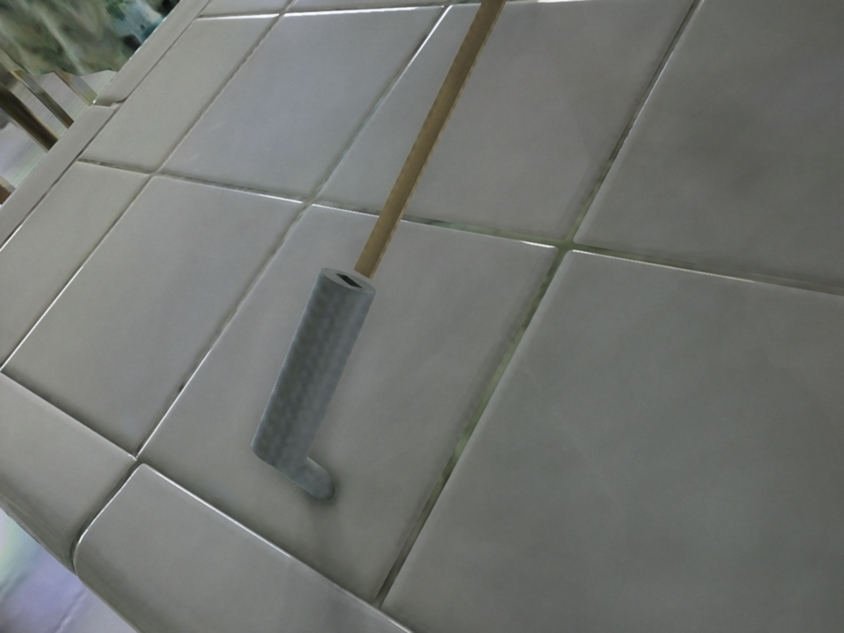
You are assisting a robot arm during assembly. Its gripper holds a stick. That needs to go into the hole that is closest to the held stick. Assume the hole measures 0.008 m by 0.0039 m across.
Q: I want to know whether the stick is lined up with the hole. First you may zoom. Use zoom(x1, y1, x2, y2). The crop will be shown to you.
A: zoom(250, 160, 440, 350)
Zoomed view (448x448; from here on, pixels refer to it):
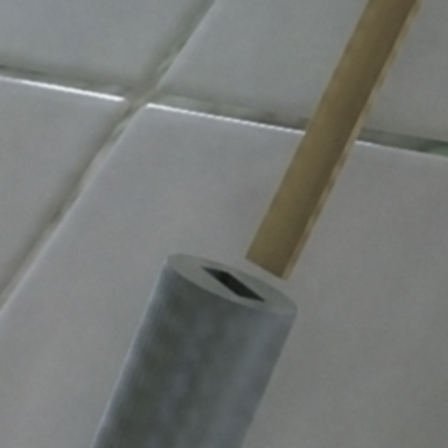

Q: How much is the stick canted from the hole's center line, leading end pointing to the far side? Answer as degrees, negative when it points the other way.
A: -6

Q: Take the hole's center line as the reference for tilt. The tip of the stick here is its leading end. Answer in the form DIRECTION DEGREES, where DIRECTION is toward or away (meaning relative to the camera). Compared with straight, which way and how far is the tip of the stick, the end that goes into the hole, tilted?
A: toward 6

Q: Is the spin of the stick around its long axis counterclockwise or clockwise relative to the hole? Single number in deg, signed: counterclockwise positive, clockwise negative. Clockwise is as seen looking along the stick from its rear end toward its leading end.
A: 14

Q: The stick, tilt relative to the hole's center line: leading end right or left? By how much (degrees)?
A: left, 3°

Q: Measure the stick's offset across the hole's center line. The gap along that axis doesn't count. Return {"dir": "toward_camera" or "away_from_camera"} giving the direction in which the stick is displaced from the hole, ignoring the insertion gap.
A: {"dir": "toward_camera"}

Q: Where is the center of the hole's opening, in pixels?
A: (232, 283)

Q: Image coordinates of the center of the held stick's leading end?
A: (265, 269)

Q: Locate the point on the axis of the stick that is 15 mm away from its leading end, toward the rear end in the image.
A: (329, 137)

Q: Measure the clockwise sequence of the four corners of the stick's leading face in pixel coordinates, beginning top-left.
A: (243, 257), (250, 259), (288, 281), (281, 279)

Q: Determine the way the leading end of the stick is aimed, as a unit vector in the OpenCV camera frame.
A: [-0.44, 0.89, 0.12]

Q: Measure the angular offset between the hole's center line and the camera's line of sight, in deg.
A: 77°

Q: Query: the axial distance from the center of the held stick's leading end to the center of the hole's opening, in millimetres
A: 3.3 mm

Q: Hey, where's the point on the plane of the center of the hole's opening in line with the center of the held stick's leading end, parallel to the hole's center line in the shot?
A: (253, 298)
